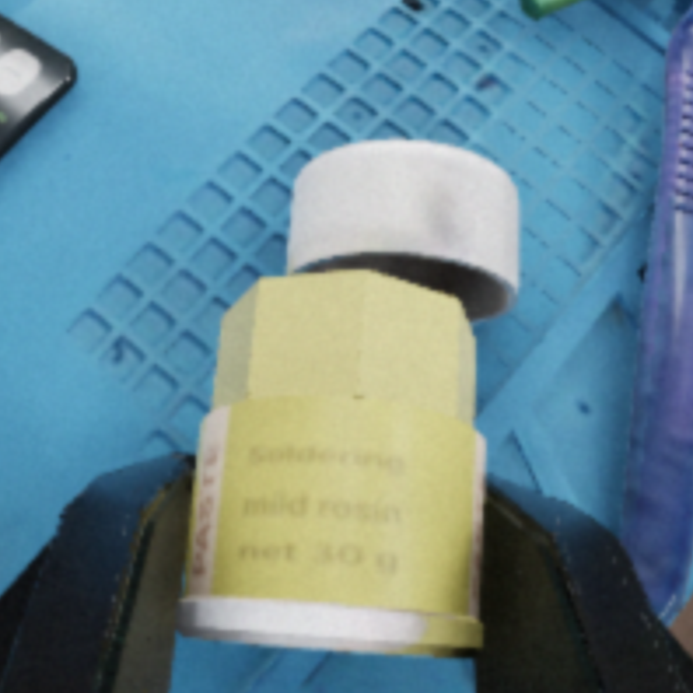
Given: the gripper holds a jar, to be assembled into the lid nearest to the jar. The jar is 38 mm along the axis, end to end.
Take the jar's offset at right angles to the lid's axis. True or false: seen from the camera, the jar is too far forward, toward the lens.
True

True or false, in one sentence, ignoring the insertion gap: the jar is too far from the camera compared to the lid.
False, it is not too far from the camera.

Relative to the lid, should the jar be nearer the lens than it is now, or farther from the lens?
Farther

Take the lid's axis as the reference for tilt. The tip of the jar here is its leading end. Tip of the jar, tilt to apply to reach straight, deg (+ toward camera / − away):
7°

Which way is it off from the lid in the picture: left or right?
Left

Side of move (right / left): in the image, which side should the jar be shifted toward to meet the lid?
Right

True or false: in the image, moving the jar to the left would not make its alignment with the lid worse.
False
